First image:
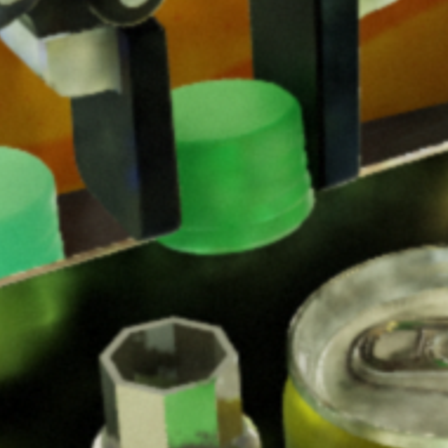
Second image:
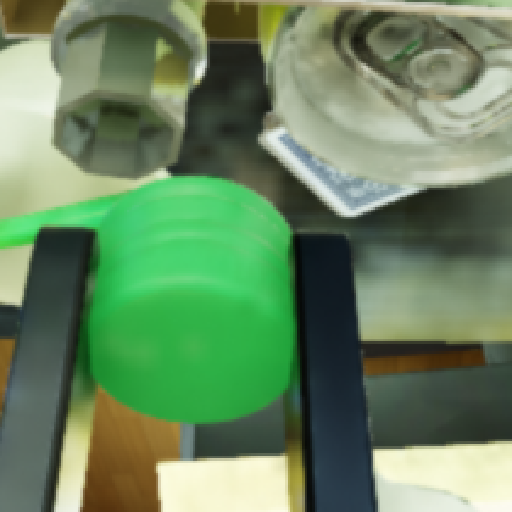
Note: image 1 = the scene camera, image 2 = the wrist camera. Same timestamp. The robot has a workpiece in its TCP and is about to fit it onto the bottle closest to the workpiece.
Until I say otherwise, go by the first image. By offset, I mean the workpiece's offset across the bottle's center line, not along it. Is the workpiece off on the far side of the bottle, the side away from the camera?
Yes
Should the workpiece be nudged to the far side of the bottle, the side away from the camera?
No
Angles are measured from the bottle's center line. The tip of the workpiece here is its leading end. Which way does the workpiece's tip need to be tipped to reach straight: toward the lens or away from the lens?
Away from the lens, by 8°.
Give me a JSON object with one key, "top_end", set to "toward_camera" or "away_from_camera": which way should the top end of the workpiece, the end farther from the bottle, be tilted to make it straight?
{"top_end": "toward_camera"}
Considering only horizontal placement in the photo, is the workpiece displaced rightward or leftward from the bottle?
It's displaced rightward.
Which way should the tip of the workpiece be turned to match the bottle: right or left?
Left
